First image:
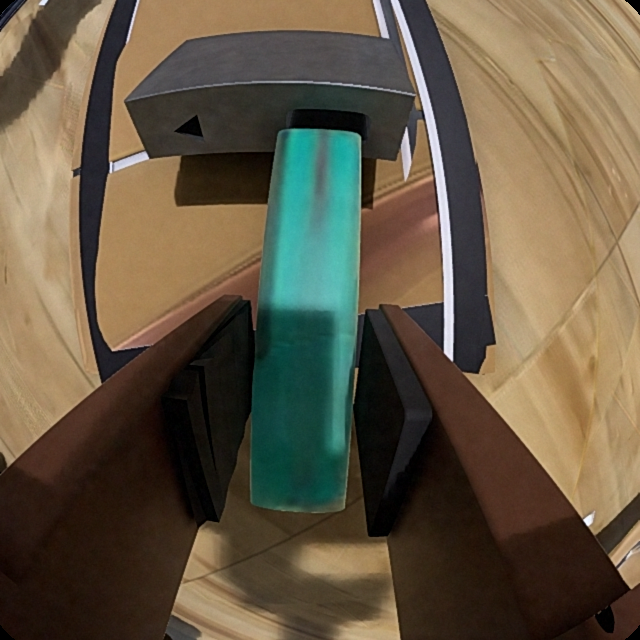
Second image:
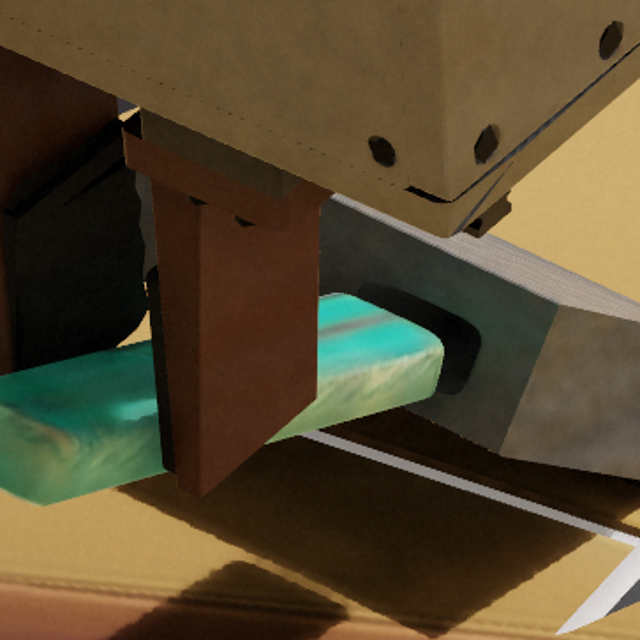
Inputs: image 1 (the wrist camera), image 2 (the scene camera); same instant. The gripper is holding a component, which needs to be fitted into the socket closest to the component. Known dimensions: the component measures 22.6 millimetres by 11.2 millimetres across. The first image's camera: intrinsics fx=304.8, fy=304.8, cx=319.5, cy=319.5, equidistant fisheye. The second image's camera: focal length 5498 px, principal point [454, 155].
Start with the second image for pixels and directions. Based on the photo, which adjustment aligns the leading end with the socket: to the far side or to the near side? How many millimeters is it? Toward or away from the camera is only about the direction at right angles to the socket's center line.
near side, 2.6 mm
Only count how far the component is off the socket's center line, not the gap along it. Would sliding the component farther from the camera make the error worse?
Yes
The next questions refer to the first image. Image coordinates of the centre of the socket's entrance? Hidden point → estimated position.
[328, 127]
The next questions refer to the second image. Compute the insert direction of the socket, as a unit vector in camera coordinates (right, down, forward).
[0.48, 0.13, 0.87]
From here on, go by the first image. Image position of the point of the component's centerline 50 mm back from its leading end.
[307, 315]
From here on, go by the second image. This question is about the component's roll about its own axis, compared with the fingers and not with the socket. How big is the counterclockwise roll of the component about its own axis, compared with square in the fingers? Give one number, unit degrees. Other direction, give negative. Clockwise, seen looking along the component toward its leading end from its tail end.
-0.8
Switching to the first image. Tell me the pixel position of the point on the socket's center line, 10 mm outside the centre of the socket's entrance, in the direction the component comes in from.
[327, 147]
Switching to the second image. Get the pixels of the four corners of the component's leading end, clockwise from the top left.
[338, 285], [451, 337], [435, 403], [322, 349]
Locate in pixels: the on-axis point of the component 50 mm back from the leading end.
[190, 395]
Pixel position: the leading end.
[386, 343]
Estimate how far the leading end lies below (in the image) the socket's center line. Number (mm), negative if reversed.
1.6
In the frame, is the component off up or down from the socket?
down
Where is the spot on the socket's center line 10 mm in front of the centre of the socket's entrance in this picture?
[379, 331]
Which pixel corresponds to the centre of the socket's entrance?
[411, 337]
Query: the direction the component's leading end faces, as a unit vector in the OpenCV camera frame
[0.55, -0.12, 0.82]
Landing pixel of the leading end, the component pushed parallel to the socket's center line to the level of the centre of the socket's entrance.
[394, 345]
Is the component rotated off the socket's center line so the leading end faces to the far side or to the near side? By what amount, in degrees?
near side, 3.0°
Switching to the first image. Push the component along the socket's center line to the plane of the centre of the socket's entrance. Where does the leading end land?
[319, 132]
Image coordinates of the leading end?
[319, 137]
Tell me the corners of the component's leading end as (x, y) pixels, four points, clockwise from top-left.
[279, 124], [360, 128], [355, 151], [282, 147]
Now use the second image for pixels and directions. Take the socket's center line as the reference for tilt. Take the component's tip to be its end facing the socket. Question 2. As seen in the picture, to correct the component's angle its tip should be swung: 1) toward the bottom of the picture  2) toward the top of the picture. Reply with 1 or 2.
1
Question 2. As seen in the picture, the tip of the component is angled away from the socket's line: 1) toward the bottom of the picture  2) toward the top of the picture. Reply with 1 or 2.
2
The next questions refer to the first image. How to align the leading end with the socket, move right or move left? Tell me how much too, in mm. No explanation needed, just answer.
right, 2.2 mm
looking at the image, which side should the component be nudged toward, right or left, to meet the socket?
right
